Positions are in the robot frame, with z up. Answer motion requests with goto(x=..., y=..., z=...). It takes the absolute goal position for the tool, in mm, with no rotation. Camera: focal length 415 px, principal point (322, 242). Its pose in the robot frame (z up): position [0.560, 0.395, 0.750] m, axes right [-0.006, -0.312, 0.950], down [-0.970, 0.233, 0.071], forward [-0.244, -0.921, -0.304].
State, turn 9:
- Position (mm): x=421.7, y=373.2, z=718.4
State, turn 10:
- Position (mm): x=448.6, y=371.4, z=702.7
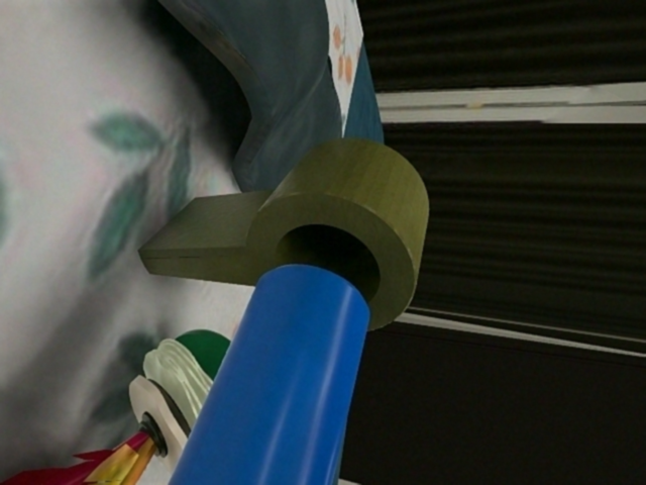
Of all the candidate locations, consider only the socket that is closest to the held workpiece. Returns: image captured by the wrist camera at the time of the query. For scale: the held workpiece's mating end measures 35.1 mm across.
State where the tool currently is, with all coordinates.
x=448.6, y=371.4, z=702.7
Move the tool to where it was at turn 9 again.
goto(x=421.7, y=373.2, z=718.4)
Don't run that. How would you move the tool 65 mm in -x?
goto(x=383.6, y=371.4, z=702.7)
